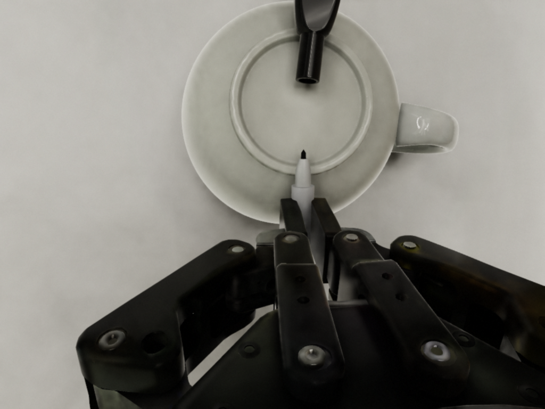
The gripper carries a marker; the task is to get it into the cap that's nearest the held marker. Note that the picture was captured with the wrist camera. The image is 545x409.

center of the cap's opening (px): (307, 80)
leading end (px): (303, 149)
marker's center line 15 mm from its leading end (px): (302, 183)
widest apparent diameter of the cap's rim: 18 px
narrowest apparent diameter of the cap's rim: 5 px
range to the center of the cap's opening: 16.9 cm
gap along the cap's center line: 28 mm
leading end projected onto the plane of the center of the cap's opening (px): (311, 83)
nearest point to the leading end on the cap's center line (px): (299, 148)
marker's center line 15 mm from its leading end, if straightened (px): (299, 183)
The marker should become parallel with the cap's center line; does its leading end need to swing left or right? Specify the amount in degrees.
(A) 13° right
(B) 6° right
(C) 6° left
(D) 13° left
B
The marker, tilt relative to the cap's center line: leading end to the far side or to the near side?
near side
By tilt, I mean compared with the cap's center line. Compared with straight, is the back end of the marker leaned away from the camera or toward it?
Away from the camera
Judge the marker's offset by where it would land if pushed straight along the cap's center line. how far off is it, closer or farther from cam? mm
farther, 3 mm
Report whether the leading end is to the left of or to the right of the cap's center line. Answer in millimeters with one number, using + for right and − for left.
2
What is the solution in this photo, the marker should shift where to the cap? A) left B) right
A
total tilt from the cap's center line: 13°
